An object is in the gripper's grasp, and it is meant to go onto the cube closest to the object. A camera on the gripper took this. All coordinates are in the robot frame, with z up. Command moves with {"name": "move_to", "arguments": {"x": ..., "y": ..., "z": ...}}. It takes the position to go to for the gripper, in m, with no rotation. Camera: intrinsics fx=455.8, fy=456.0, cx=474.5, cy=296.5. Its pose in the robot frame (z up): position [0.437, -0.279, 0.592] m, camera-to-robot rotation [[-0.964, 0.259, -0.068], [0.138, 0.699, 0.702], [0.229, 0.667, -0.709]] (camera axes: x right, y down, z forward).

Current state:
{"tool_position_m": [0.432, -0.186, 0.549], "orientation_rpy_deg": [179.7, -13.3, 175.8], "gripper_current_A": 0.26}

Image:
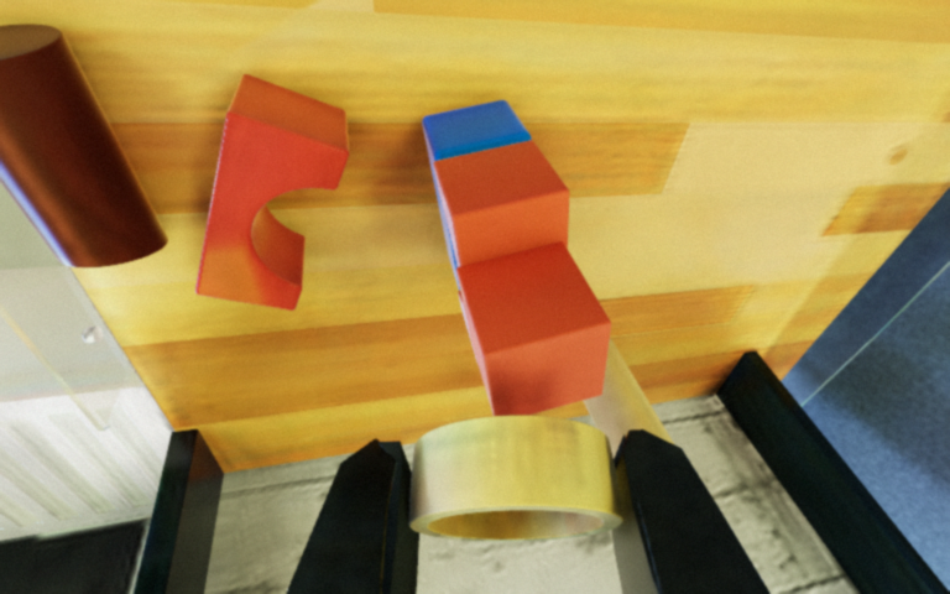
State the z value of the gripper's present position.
0.549
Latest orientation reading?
[179.7, -13.3, 175.8]
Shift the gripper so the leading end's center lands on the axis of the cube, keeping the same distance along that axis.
{"name": "move_to", "arguments": {"x": 0.418, "y": -0.186, "z": 0.549}}
